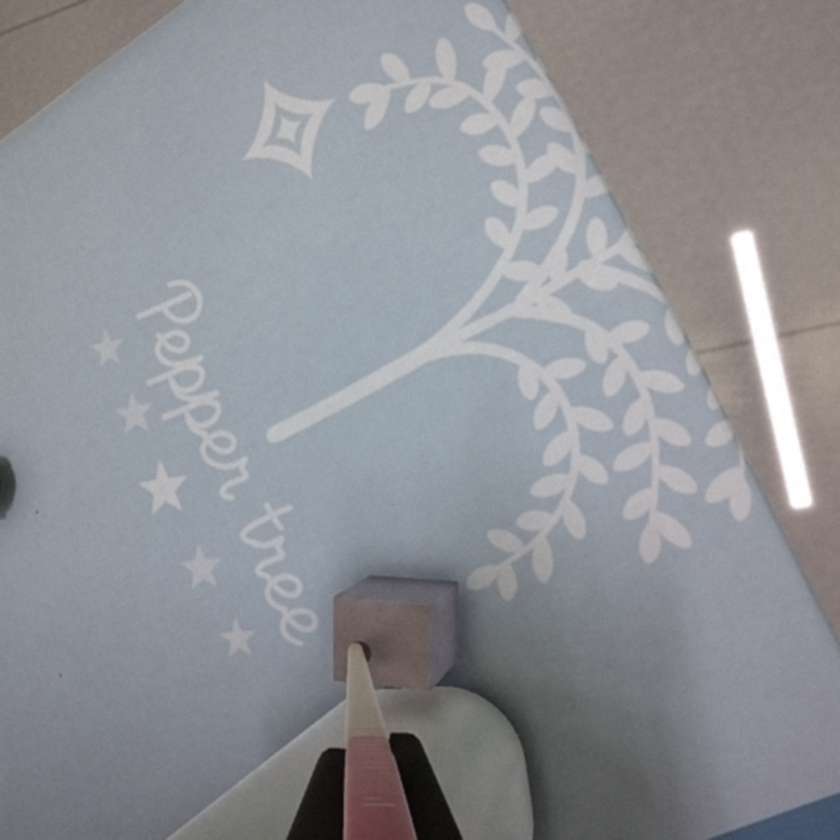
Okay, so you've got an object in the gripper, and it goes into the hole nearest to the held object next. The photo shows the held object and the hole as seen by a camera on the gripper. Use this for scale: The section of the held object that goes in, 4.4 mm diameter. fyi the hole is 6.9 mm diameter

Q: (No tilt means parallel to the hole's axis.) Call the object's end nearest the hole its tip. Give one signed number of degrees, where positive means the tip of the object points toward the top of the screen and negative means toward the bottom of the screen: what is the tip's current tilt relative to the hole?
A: -12
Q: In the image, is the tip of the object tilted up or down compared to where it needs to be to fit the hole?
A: down
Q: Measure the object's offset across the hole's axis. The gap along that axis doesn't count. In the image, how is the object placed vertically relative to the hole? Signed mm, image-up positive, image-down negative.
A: +1.9 mm
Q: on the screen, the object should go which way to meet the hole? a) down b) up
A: a
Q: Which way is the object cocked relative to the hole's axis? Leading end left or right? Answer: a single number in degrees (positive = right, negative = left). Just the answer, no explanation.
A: -21
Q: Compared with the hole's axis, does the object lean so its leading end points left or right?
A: left
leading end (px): [355, 650]
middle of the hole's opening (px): [360, 652]
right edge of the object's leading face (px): [362, 650]
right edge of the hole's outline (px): [371, 653]
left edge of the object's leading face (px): [348, 649]
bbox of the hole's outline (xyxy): [349, 641, 371, 664]
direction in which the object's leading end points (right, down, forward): [-0.08, 0.17, 0.98]
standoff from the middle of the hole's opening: 3.8 mm
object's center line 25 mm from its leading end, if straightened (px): [321, 676]
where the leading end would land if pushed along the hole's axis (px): [360, 646]
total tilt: 24°
